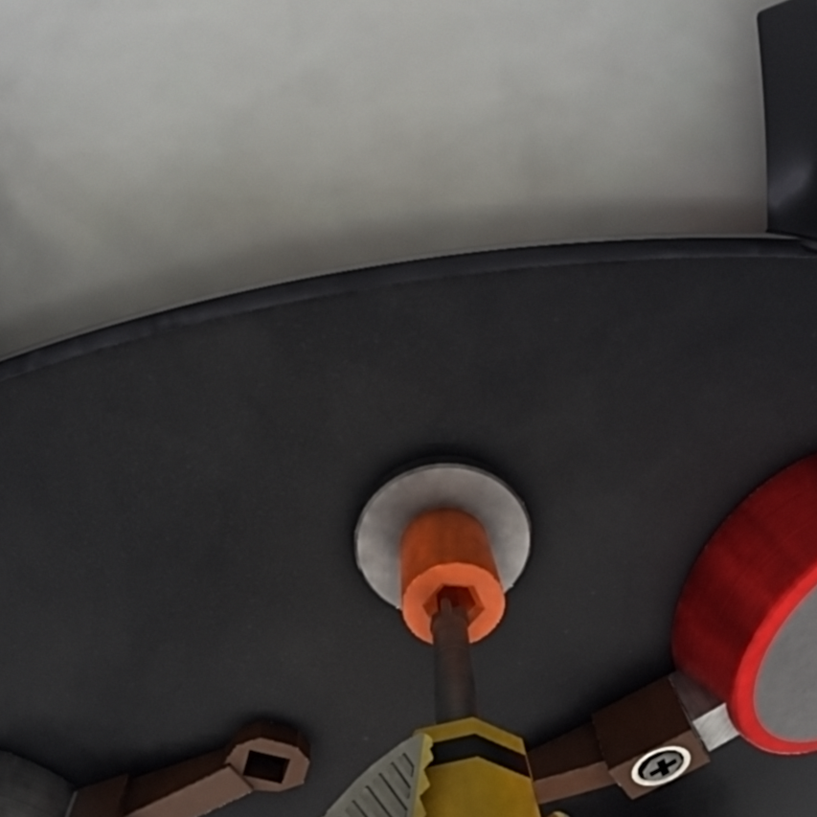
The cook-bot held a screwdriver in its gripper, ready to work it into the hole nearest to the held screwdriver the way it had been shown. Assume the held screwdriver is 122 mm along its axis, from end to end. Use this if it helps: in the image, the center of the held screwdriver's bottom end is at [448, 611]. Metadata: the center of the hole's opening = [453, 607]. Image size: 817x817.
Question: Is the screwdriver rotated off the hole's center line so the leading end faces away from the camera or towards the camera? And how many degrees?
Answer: away, 10°

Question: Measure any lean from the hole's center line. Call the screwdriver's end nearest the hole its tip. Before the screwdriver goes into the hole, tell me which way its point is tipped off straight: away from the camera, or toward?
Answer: Away

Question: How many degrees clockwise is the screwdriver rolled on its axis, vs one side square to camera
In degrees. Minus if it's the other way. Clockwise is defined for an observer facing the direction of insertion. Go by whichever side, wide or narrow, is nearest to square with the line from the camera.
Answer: +34

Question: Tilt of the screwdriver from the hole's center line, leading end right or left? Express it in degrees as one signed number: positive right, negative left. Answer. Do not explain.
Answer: +2
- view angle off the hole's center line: 37°
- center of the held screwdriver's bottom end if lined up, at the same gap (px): [454, 611]
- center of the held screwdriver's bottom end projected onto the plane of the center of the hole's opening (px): [448, 607]
